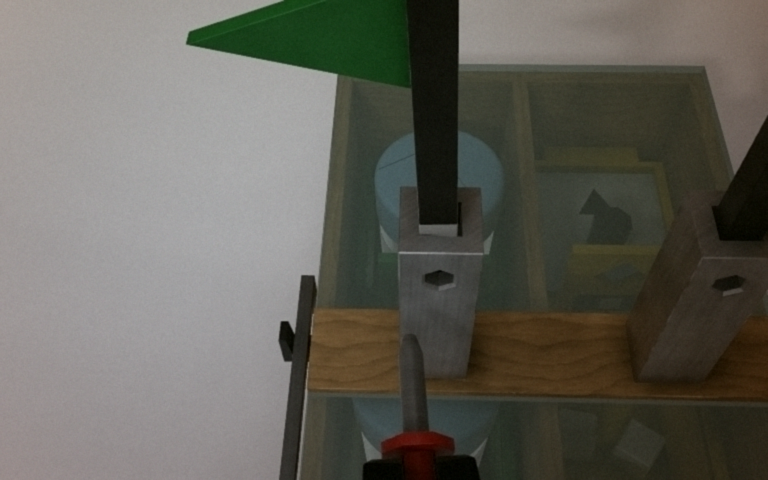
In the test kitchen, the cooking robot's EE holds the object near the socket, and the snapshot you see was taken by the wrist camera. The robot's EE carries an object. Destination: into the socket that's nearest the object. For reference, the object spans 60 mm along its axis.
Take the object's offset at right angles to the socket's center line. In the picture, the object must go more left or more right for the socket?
More right
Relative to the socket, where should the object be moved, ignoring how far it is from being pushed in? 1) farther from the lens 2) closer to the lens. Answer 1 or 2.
2
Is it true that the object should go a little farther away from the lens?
No
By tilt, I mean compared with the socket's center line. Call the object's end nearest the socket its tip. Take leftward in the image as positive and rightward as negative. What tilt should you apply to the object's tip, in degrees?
-5°
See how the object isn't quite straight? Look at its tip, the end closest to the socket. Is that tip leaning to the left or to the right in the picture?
Left
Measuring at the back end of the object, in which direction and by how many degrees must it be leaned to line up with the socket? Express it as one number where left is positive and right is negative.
+5°
